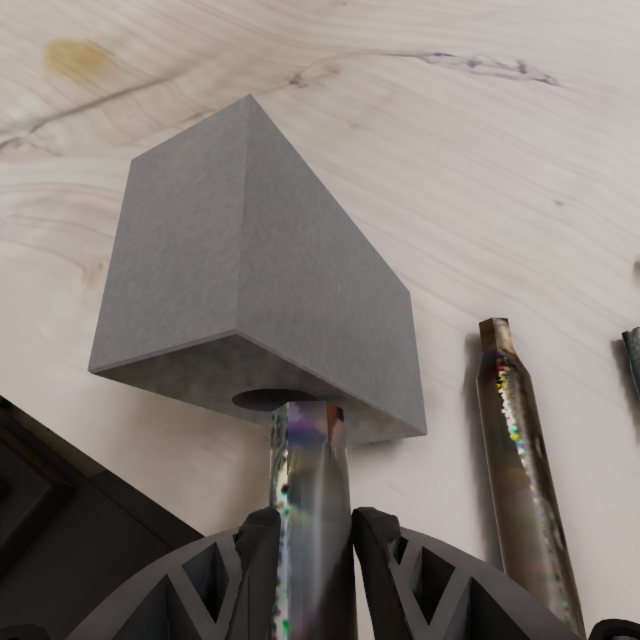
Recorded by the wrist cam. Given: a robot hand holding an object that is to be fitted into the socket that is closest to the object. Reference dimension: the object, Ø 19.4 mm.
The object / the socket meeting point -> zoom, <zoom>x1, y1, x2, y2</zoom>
<zoom>80, 290, 430, 640</zoom>
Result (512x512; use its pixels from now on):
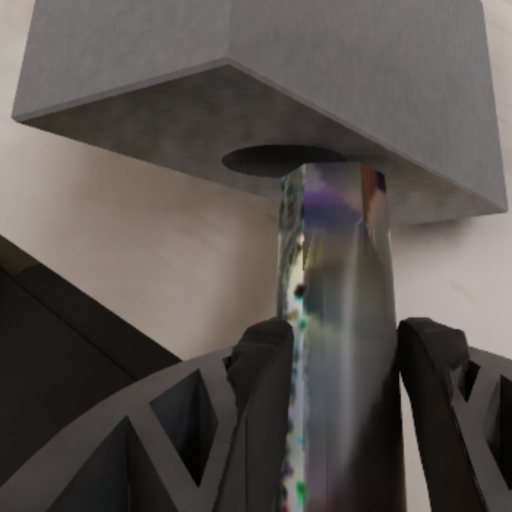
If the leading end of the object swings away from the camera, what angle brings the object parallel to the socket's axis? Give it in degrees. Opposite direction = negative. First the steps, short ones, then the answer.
If it were straight, the object would be seen about 76° from end-on
It's seen about 74° from end-on
Its back end leans 76 - 74 = 2° towards the camera, so its leading end points away from the camera
Answer: -2
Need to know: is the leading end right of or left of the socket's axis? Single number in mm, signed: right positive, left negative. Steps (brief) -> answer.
Leading end at (333, 175), socket at (285, 162)
Gap along the axis ≈ 1.8 mm
Pushed straight in, it lands at (333, 166)
Its miss has a component of 48.1 px right
Scale that way ≈ 5.68 px/mm
Offset = 48.1 / 5.68 = 8.5 mm
Answer: +8.5
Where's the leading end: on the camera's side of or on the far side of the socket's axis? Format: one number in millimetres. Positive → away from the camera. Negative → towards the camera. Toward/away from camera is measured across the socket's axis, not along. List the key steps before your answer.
Leading end at (333, 175), socket at (285, 162)
Gap along the axis ≈ 1.8 mm
Pushed straight in, it lands at (333, 166)
Its miss has a component of 3.8 px away from the camera
Scale that way ≈ 1.51 px/mm
Offset = 3.8 / 1.51 = 2.5 mm
Answer: +2.5
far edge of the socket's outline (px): (286, 178)
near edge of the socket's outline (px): (282, 144)
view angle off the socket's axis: 75°
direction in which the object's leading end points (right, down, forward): [-0.04, -0.89, 0.46]
